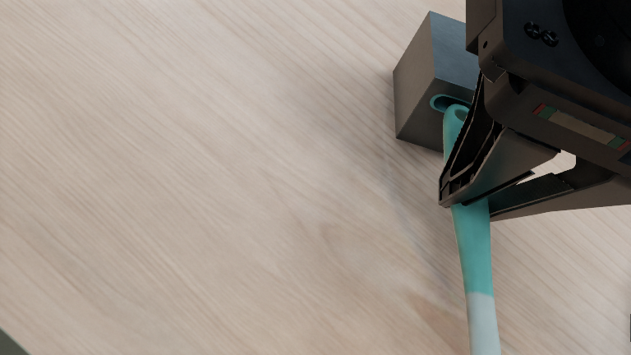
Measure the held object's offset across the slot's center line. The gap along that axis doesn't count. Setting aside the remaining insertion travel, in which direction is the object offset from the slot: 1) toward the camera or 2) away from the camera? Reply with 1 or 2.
1
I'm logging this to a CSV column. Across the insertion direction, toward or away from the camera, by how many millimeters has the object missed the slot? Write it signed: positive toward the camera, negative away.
1.0
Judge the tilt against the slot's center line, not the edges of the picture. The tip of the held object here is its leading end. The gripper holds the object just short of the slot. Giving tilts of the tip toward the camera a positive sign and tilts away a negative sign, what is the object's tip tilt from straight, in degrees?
-1.8°
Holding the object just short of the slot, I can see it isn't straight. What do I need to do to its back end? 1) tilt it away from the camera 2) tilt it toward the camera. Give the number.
1
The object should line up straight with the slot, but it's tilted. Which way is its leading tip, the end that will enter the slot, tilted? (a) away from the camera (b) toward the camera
a
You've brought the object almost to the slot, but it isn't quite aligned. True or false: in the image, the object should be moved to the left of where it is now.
True
